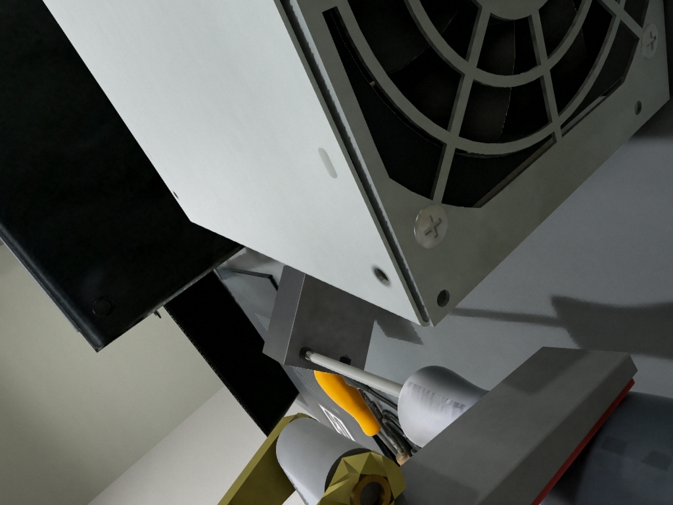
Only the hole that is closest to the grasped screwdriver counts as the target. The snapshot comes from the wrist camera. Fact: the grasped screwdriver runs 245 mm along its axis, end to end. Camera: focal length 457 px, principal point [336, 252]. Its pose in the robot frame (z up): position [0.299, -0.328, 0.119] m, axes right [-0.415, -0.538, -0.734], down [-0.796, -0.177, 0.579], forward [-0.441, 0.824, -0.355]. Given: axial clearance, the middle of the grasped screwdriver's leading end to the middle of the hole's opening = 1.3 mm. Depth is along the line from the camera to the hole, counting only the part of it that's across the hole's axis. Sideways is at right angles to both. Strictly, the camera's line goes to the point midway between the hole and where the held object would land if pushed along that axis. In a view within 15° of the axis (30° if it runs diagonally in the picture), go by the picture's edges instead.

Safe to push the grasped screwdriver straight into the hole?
Yes. It's lined up and straight, so push it straight in.
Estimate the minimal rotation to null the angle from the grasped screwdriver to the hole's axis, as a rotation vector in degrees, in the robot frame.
[-1, 0, 0]
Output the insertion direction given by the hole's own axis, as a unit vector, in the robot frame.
[-0.28, 0.96, 0.00]
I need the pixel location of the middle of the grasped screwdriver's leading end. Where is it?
[306, 354]
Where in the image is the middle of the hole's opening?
[306, 354]
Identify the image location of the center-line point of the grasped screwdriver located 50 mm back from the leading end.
[341, 368]
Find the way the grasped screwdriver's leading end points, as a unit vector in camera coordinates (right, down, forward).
[-0.42, 0.06, 0.91]
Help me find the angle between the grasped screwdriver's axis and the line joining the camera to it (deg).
23 deg
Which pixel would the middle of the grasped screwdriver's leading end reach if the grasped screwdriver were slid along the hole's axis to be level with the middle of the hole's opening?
[306, 353]
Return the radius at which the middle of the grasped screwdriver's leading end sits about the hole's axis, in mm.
0 mm
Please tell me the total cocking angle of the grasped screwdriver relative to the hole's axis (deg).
1 deg
